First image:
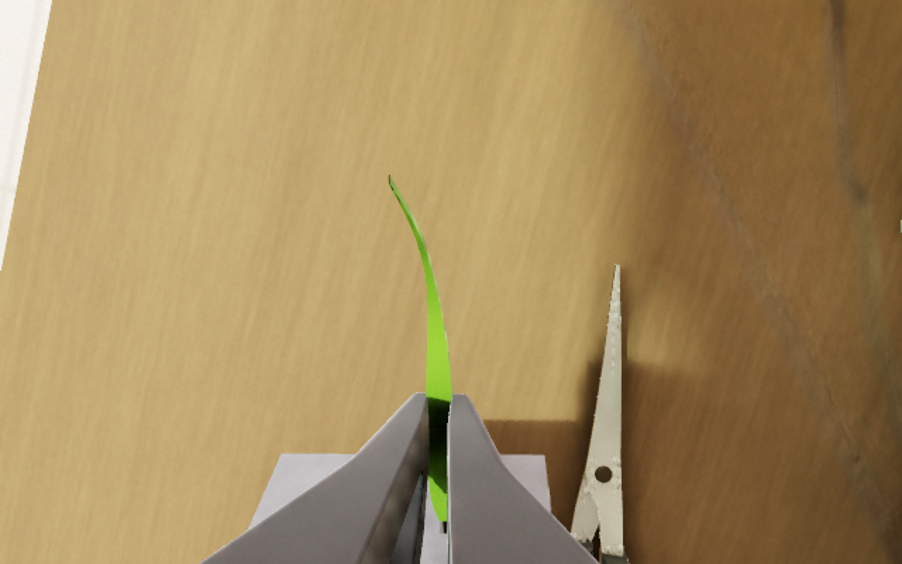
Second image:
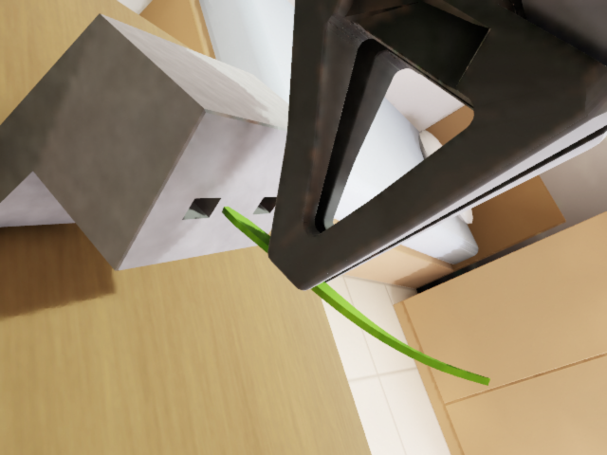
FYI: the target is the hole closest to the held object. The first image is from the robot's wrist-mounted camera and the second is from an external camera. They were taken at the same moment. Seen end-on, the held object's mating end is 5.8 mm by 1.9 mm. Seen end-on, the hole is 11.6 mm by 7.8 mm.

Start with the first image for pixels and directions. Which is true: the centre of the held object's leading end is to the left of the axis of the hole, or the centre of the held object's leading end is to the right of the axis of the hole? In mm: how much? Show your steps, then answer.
Leading end at (443, 517), hole at (465, 519)
Gap along the axis ≈ 3.7 mm
Pushed straight in, it lands at (444, 528)
Its miss has a component of 21.8 px to the left
Scale that way ≈ 4.42 px/mm
Offset = 21.8 / 4.42 = 4.9 mm
So: left, 4.9 mm
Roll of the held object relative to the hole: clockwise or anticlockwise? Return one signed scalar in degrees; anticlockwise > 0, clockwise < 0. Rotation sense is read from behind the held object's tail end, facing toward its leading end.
2
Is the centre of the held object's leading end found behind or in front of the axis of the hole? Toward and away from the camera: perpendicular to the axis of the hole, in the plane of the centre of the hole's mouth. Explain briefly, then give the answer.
The first image: leading end at (443, 517), hole at (465, 519)
The second image: leading end at (224, 209), hole at (202, 208)
Let g be the gap along the axis, d the offset away from the first image's camera, and s the offset to the right in the first image
s ≈ -4.9 mm
In the first image it looks 0.7 mm out along the axis: 0.66 g + 0.75 d + 0.02 s = 0.7
In the second image it looks 4.6 mm across the axis (right is positive): -0.82 d - 0.57 s = 4.6
Solving: g = 3.7 mm, d = -2.2 mm
So: in front
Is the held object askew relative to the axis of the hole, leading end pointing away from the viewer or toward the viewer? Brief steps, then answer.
If it were straight, the held object would be seen about 42° from end-on
It's seen about 34° from end-on
Its tail end leans 42 - 34 = 8° toward the viewer, so its leading end points away from the viewer
So: away
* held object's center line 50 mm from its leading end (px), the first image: (432, 341)
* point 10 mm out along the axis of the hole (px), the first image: (464, 487)
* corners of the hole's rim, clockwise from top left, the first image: (441, 506), (491, 506), (491, 534), (439, 533)
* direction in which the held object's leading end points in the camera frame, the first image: [0.03, 0.83, 0.55]
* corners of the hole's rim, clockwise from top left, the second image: (194, 198), (221, 197), (209, 217), (182, 219)
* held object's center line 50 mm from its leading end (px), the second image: (358, 315)
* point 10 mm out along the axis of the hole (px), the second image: (224, 230)
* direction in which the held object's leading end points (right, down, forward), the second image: [-0.74, -0.55, 0.38]
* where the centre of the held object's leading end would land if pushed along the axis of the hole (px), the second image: (217, 201)
